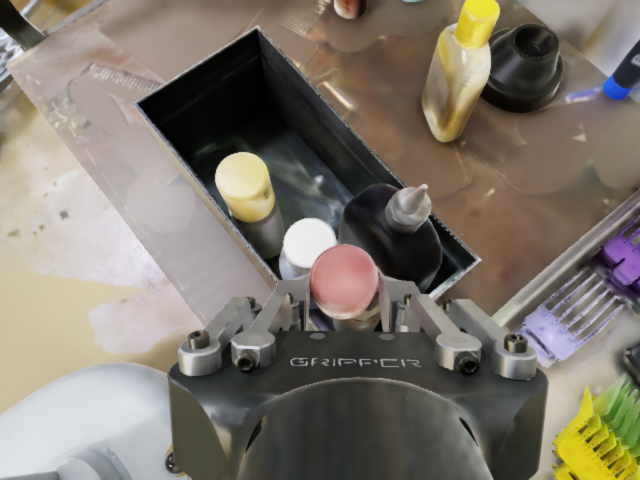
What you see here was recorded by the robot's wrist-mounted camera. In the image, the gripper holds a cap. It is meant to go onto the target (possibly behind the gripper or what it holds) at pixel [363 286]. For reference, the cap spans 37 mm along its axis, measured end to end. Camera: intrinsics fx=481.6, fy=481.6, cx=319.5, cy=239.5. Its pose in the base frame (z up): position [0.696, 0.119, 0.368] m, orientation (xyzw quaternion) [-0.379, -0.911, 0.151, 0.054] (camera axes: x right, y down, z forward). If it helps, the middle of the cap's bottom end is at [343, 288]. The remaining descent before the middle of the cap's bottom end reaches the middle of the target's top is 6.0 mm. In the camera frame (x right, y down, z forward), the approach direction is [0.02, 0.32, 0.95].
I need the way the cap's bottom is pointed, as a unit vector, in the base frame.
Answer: [-0.06, -0.06, -1.00]

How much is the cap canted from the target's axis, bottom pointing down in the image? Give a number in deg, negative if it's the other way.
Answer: -5
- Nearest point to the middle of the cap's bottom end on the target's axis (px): [364, 283]

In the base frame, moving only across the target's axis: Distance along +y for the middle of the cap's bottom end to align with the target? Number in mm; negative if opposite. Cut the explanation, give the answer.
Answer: 6.1
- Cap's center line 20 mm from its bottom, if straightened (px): [344, 279]
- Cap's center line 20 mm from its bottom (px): [344, 283]
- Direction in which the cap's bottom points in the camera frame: [0.02, 0.23, 0.97]
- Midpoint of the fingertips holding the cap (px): [343, 277]
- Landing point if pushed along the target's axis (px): [342, 291]

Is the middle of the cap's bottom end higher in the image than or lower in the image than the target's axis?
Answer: Lower
